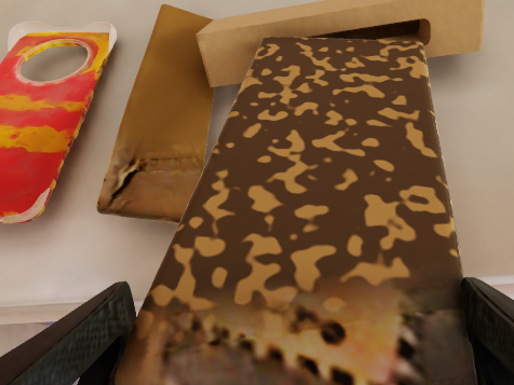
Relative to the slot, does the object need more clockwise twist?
No.
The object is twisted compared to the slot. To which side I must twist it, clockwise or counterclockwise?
Counterclockwise
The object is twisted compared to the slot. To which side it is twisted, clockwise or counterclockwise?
Clockwise
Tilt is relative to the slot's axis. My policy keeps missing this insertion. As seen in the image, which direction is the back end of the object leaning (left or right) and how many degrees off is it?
Left, 7 degrees
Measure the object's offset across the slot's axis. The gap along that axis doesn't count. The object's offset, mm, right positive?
-4 mm
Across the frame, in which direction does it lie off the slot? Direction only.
left
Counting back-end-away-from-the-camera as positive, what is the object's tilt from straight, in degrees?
14 degrees
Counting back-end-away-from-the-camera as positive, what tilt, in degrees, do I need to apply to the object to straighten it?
-14 degrees
